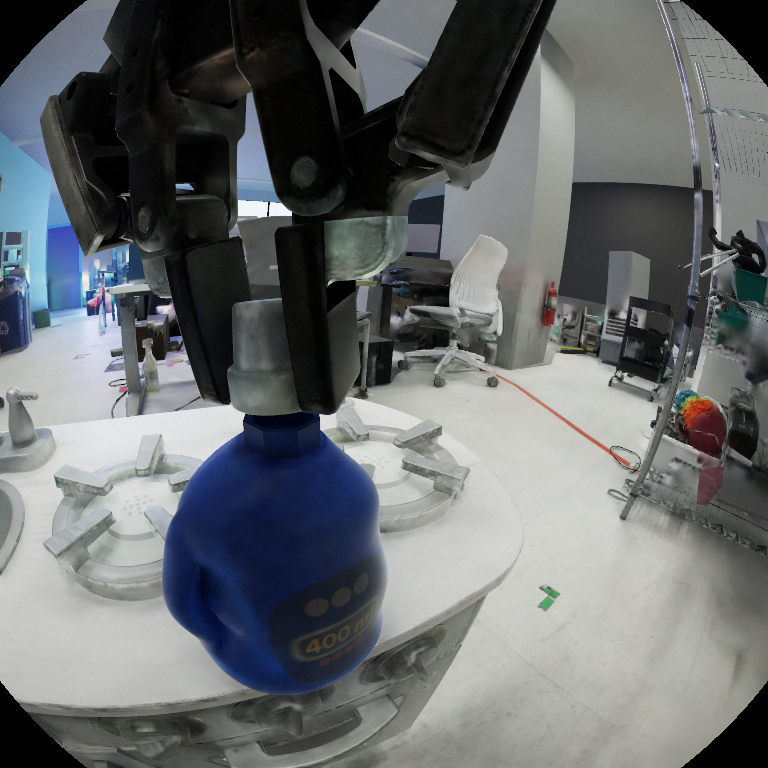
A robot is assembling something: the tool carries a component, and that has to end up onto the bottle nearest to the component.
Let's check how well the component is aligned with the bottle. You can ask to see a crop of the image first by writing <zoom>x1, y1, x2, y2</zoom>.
<zoom>190, 280, 370, 460</zoom>
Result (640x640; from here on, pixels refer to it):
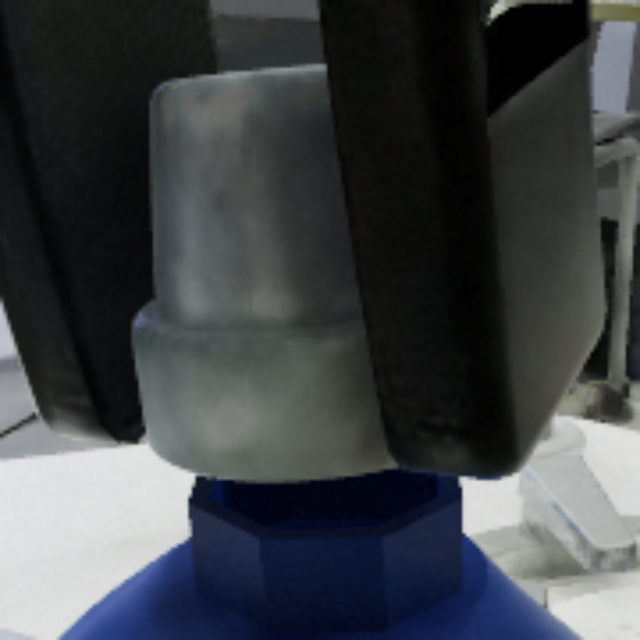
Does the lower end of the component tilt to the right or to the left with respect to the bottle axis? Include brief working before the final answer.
Lower end at (325, 420)
20 mm back along its center line: (296, 125)
If it were straight, that would be at (324, 125)
The difference has a component of 28.7 px to the left
At about 15.41 px/mm, that's 28.7 / 15.41 = 1.9 mm
Its top leans asin(1.9 / 20) = 5° that way, so its lower end points to the right
Answer: Right
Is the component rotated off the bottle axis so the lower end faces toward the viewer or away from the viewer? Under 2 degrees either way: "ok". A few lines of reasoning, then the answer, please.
If it were straight, the component would be seen about 69° from end-on
It's seen about 72° from end-on
Its top leans 72 - 69 = 3° away from the viewer, so its lower end points toward the viewer
Answer: Toward
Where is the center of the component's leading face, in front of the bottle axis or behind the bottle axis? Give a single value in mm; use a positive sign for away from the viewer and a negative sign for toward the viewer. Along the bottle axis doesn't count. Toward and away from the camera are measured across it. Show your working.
Lower end at (325, 420), bottle at (326, 475)
Gap along the axis ≈ 3.3 mm
Pushed straight on, it lands at (326, 465)
Its miss has a component of 9.7 px away from the viewer
Scale that way ≈ 5.82 px/mm
Offset = 9.7 / 5.82 = 1.7 mm
Answer: 1.7
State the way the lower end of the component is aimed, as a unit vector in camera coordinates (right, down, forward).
[0.02, 0.96, 0.29]
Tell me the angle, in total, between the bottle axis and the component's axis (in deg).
6 degrees
